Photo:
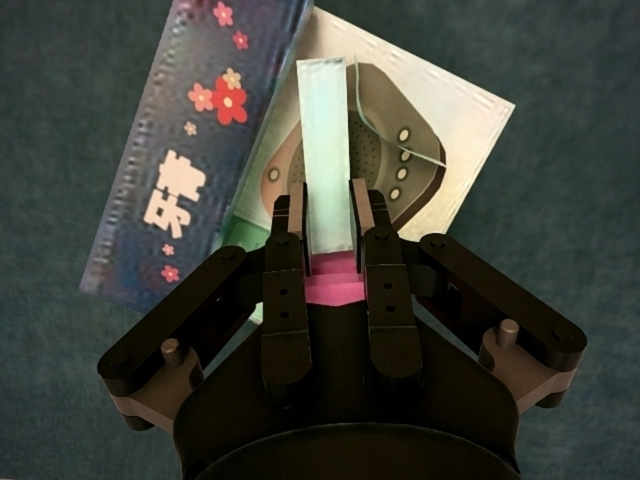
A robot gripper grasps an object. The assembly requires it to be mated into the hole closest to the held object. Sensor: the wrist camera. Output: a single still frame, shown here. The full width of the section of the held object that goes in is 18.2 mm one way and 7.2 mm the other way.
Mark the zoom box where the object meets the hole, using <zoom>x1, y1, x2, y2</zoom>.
<zoom>220, 80, 480, 340</zoom>
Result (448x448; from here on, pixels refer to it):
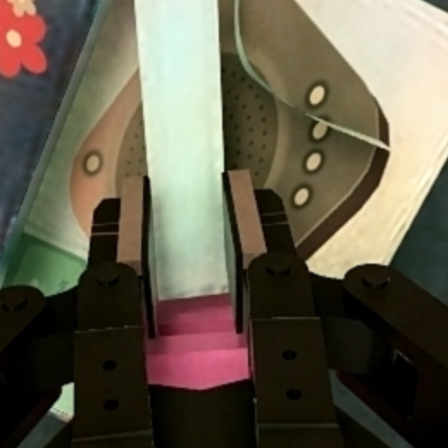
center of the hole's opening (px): [197, 327]
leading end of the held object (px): [192, 293]
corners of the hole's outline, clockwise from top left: [158, 324], [235, 319], [238, 331], [158, 336]
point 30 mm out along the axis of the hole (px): [190, 210]
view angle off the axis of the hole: 70°
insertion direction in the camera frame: [0.06, 0.96, 0.27]
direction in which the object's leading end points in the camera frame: [0.07, 0.93, 0.37]
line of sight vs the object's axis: 67°
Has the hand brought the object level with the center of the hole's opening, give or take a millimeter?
no
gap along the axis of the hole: 6.9 mm
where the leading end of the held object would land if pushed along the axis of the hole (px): [194, 318]
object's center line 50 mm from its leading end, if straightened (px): [180, 95]
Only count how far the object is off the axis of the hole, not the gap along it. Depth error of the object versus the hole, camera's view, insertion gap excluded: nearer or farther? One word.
farther
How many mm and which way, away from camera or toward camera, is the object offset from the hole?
7.2 mm away from the camera.
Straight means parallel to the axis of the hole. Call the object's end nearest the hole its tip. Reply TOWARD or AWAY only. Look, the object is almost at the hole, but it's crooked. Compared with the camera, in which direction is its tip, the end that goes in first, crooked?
AWAY
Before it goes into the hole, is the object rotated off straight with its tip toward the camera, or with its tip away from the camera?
It's rotated with its tip away from the camera.
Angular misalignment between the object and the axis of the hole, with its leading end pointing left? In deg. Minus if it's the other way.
0
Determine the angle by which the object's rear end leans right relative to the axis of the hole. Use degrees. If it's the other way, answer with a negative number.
0
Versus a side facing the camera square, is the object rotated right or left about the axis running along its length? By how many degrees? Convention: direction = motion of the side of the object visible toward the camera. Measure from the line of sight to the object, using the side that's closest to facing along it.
right, 2°
